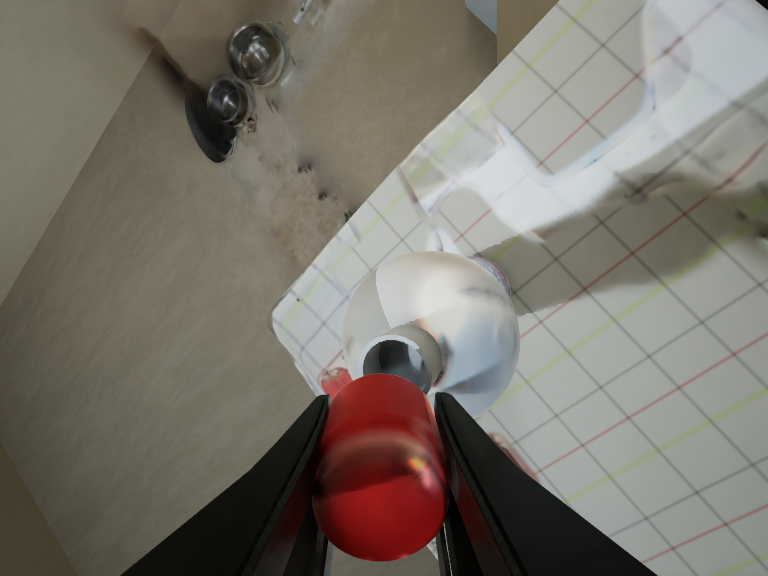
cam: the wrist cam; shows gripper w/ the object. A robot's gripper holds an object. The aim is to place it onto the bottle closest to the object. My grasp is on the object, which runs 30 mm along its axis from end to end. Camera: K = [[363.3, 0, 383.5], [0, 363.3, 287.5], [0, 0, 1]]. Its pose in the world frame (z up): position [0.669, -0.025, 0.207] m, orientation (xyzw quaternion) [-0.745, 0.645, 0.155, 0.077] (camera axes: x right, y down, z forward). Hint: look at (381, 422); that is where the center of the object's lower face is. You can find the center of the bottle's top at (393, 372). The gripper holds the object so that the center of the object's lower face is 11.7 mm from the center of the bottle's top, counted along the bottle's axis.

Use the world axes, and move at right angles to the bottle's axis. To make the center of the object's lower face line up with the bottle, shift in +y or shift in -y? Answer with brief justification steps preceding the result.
Move right ≈ -0.3 mm, along [0.13, -0.99, 0.00]
Move down in the image ≈ -9.7 mm, along [-0.99, -0.13, 0.00]
y: -0.3 × -0.99 + -9.7 × -0.13 = 1.6 mm
Answer: +y

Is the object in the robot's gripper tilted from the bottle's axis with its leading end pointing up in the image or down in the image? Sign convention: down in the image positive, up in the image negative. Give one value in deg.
-4

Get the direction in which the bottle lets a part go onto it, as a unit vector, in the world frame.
[0.00, 0.00, -1.00]

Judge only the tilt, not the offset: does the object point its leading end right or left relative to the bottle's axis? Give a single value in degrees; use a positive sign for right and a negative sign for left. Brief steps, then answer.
Leading end at (381, 422)
30 mm back along its center line: (381, 509)
If it were straight, that would be at (326, 492)
The difference has a component of 52.2 px right
At about 5.18 px/mm, that's 52.2 / 5.18 = 10.1 mm
Its back end leans asin(10.1 / 30) = 20° that way, so its leading end points left
Answer: -20

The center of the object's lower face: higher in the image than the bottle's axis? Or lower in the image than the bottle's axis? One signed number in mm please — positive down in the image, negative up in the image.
9.7

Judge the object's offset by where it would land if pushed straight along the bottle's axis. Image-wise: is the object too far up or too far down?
Too far down

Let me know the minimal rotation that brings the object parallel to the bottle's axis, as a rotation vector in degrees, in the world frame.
[-20, 1, 0]

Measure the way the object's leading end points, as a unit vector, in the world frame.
[0.02, 0.34, -0.94]

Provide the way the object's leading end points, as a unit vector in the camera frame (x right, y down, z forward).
[-0.01, -0.16, 0.99]

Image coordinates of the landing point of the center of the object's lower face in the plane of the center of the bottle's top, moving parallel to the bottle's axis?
(394, 404)
